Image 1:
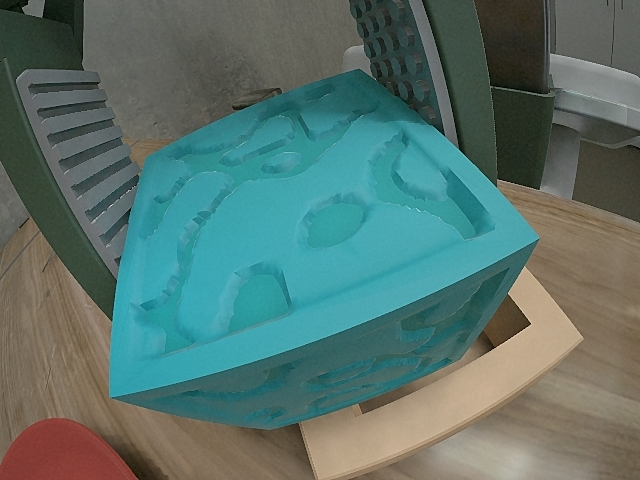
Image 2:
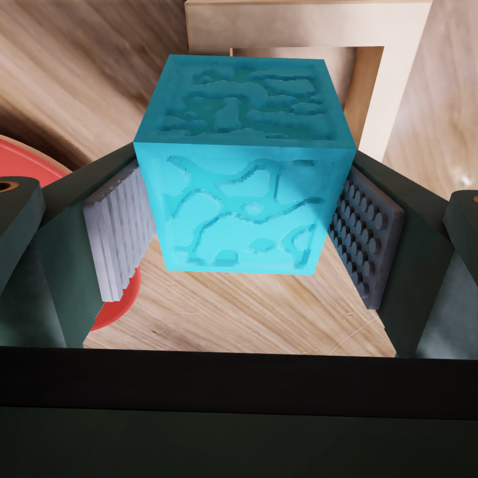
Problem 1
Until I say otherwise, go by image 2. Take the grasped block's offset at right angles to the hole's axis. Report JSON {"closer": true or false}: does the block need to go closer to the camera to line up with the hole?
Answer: {"closer": false}

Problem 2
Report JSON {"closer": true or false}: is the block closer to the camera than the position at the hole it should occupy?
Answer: {"closer": true}

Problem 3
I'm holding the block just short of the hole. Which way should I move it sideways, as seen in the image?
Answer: Right.

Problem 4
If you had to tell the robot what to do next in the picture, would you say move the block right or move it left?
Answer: I'd say move it right.

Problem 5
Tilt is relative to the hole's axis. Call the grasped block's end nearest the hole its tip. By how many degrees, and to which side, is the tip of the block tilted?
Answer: 2.5° to the right

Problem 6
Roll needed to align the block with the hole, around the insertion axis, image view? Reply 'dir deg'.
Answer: ccw 2.0

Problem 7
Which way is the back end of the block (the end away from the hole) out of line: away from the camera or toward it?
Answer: Away from the camera
